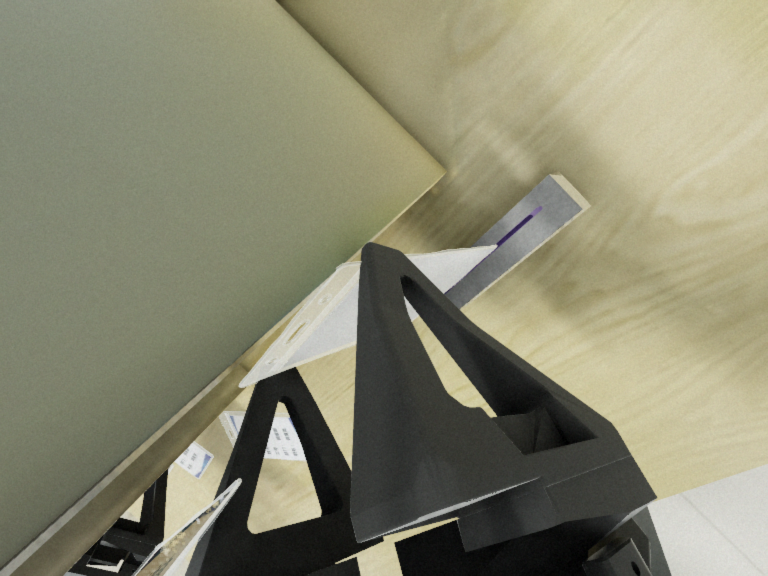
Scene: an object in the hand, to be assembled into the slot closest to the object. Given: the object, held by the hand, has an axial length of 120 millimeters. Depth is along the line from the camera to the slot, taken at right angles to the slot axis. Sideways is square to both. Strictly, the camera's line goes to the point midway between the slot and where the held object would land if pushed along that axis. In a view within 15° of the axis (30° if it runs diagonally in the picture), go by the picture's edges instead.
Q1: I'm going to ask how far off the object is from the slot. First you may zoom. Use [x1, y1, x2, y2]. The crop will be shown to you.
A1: [230, 60, 630, 460]
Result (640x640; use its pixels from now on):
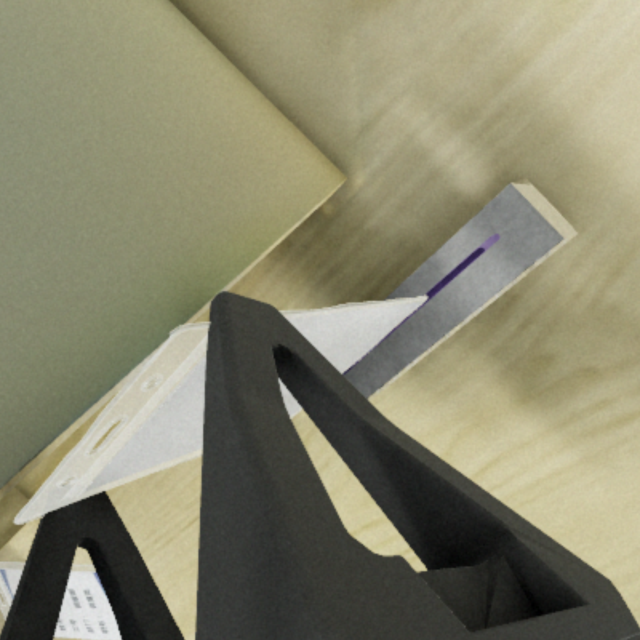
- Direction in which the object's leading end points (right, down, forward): [0.60, -0.14, 0.78]

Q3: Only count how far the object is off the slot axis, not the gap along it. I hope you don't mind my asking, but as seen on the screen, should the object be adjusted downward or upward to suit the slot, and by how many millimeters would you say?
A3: Upward, 7 mm

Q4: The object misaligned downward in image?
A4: Yes
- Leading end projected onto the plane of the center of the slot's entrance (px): (379, 349)

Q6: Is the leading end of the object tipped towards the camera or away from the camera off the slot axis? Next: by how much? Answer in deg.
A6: Towards, 1°
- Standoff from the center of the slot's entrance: 26 mm
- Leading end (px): (352, 364)
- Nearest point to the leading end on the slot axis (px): (377, 330)
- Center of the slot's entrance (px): (403, 318)
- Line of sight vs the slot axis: 21°

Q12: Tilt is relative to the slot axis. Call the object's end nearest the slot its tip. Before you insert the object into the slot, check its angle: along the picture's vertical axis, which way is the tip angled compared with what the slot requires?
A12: Down
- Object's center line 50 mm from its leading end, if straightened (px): (282, 401)

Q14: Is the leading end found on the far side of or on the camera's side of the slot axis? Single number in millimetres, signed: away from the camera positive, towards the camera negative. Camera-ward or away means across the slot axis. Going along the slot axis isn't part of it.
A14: +15

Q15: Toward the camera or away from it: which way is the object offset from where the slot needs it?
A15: Away
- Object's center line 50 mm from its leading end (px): (273, 387)
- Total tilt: 6°
